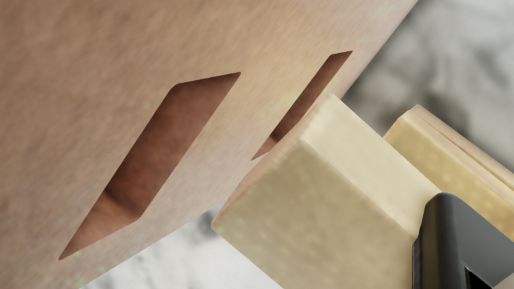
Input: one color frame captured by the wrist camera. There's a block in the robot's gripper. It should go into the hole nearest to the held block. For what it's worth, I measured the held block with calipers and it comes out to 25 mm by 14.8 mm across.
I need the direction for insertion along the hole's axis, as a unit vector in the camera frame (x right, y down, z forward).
[-0.75, -0.65, 0.12]
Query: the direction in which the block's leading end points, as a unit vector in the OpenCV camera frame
[-0.74, -0.66, -0.13]
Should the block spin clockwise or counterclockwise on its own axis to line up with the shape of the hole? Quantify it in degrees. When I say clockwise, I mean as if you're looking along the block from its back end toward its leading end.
15.5 degrees clockwise
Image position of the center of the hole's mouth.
(153, 162)
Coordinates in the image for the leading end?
(268, 159)
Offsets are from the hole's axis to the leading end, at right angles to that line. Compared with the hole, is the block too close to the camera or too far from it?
Too far
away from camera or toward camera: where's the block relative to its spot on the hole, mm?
away from camera, 13.3 mm
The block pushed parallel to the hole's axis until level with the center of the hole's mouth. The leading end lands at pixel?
(224, 120)
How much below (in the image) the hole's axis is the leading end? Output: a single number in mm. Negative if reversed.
-11.2
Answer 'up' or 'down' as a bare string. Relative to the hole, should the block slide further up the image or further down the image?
down
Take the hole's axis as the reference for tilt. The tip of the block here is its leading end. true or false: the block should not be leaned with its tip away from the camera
false
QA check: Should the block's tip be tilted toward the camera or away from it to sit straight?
The tip should be tilted 14.2° away from the camera.
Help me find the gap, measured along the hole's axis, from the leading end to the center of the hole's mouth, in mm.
9.2
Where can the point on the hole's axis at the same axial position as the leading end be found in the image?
(203, 207)
